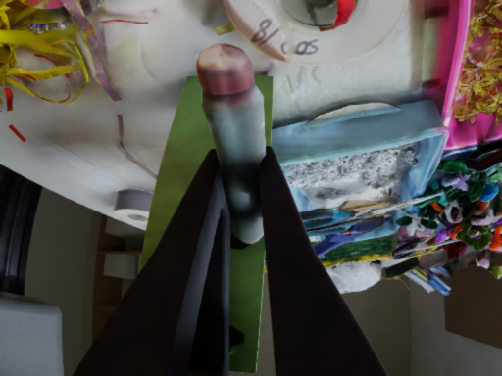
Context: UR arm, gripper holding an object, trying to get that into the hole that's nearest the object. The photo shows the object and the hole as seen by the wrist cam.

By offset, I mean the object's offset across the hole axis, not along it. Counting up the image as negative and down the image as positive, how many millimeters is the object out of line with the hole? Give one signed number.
+1.4 mm

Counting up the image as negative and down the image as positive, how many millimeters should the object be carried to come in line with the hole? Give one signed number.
-1.4 mm

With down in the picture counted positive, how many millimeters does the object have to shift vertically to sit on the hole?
-1.4 mm

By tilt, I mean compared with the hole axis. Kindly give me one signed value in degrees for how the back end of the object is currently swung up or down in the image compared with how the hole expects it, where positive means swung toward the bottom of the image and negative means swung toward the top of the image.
-14°

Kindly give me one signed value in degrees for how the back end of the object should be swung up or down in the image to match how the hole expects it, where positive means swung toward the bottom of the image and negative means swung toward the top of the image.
+14°

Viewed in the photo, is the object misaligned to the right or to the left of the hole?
Right

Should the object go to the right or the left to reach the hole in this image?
The left

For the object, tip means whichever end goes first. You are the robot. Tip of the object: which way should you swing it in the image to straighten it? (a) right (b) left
b

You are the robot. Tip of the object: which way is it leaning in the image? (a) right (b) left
a

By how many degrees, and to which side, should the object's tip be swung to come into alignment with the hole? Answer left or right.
2 degrees, left
